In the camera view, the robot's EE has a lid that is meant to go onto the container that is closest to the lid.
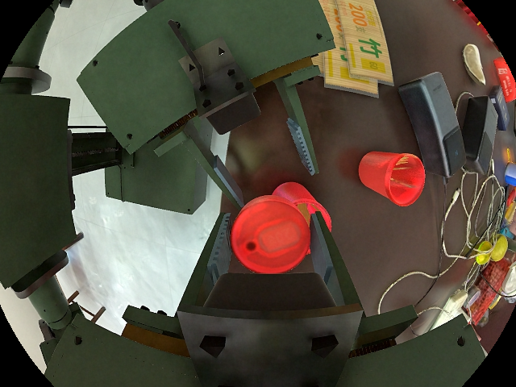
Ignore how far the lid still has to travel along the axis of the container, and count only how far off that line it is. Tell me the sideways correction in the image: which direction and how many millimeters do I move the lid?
Right, 23.9 mm
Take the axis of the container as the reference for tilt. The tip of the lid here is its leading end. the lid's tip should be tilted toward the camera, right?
yes
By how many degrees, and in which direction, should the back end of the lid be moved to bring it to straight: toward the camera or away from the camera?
9°, away from the camera
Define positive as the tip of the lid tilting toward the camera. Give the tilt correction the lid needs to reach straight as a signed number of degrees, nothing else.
9
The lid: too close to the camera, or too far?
Too close
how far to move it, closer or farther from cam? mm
farther, 11.4 mm
